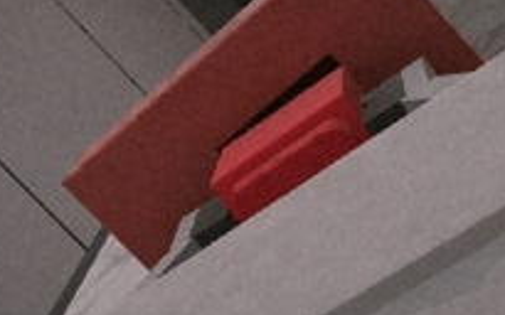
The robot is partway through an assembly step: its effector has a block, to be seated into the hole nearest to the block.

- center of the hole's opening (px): (322, 157)
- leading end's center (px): (327, 165)
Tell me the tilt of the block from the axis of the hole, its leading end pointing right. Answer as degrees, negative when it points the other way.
0.8
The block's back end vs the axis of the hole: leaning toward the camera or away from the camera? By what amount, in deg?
0.2 deg away
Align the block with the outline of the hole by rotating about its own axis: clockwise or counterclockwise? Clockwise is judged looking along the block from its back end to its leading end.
counterclockwise
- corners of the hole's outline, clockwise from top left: (215, 149), (329, 52), (432, 165), (316, 254)
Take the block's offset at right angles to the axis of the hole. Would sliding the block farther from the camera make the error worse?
Yes
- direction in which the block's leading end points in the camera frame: [0.12, -0.26, 0.96]
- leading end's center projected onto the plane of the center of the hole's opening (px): (327, 164)
